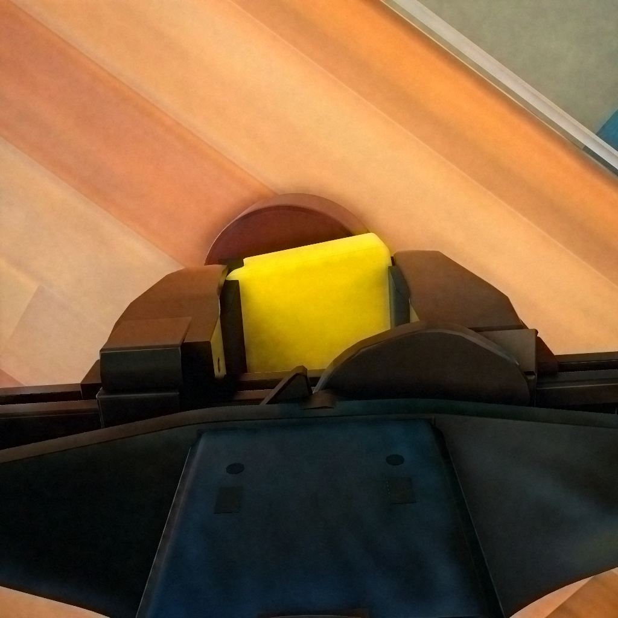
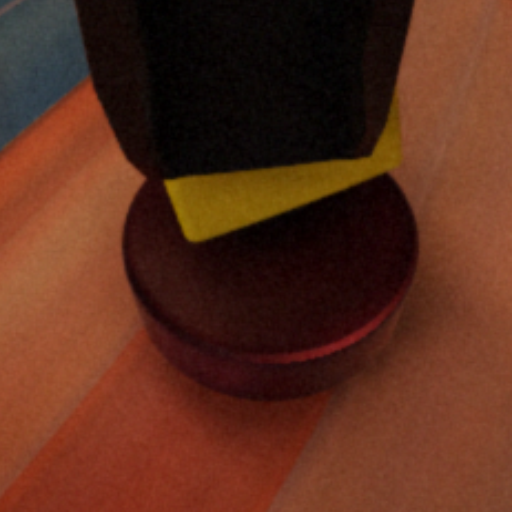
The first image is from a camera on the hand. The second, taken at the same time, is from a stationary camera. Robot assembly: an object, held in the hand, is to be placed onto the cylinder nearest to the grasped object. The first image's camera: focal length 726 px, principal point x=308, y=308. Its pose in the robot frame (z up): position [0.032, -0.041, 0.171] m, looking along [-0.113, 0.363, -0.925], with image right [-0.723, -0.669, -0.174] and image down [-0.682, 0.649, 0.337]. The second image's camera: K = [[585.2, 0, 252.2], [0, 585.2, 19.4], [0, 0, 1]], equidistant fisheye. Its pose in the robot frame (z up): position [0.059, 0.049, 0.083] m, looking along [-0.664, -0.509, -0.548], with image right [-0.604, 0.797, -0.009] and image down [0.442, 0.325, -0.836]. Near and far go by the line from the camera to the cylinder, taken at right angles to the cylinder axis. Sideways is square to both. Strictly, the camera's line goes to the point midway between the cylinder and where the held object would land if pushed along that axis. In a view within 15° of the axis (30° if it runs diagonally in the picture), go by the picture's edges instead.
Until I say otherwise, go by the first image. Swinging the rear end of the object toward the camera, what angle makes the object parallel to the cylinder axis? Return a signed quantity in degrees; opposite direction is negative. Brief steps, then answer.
If it were straight, the object would be seen about 22° from end-on
It's seen about 10° from end-on
Its rear end leans 22 - 10 = 12° toward the camera, so its leading end points away from the camera
Answer: -12
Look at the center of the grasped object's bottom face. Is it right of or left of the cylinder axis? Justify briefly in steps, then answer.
Leading end at x=321, y=309, cylinder at x=287, y=296
Gap along the axis ≈ 6.7 mm
Pushed straight on, it lands at x=325, y=299
Its miss has a component of 35.0 px right
Scale that way ≈ 4.39 px/mm
Offset = 35.0 / 4.39 = 8.0 mm
Answer: Right
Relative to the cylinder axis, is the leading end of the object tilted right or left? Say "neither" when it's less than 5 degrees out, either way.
neither
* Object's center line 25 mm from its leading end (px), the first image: x=321, y=334
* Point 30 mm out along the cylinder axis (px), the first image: x=255, y=347
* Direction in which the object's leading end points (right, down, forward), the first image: [0.02, -0.18, 0.98]
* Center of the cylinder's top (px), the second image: x=271, y=223
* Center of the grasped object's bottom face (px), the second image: x=265, y=145
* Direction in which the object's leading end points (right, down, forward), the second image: [0.19, 0.89, 0.42]
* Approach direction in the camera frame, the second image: [0.01, 0.84, 0.55]
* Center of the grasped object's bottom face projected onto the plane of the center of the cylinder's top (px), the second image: x=264, y=176
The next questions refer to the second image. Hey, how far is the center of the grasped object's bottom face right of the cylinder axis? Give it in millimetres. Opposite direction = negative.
-1.0
